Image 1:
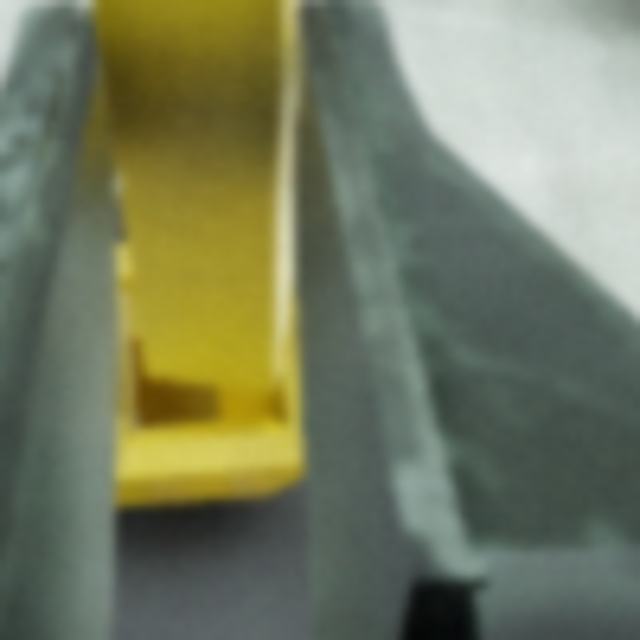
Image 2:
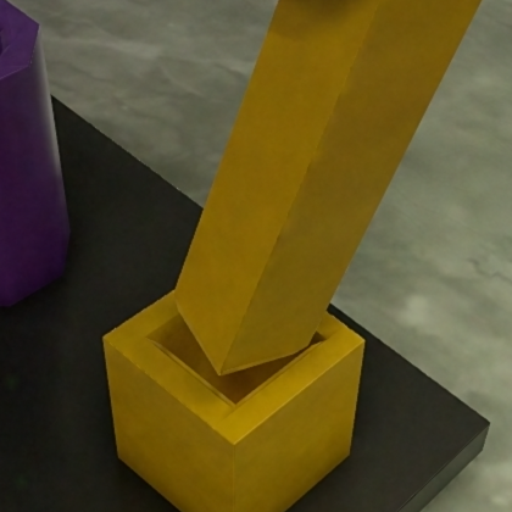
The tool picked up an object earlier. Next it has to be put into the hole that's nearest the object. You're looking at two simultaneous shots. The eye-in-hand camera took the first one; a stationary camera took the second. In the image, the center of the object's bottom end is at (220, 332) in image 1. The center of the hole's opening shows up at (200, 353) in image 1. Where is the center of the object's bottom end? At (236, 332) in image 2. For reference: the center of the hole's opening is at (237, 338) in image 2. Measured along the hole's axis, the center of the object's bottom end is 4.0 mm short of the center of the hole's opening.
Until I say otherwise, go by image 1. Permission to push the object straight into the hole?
Not yet. Tilt the object's rear end 11° right and 9° toward the bottom of the picture, pivoting on its leading end. Turn it 15° counterclockwise, as seen from its rear end. Move the object 1 mm left and 2 mm toward the bottom of the picture. Then slide it straight in.
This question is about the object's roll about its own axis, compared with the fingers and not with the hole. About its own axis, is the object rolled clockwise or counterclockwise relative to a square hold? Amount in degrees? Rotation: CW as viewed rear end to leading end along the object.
10° clockwise
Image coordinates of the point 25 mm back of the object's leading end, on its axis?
(216, 246)
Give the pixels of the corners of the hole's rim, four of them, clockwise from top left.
(118, 282), (268, 273), (283, 425), (131, 436)
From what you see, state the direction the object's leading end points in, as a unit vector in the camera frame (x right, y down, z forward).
[0.03, 0.45, 0.89]
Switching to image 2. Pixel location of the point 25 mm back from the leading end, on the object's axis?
(289, 210)
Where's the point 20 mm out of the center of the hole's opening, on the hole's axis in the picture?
(237, 241)
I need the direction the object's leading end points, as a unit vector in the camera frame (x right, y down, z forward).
[-0.43, 0.63, 0.65]
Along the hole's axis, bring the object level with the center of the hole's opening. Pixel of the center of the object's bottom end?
(236, 350)
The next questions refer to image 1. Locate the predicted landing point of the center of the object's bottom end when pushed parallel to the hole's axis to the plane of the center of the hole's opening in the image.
(213, 339)
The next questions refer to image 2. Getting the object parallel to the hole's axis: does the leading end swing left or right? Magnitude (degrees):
15° right
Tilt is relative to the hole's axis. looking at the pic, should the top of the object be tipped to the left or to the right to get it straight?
left
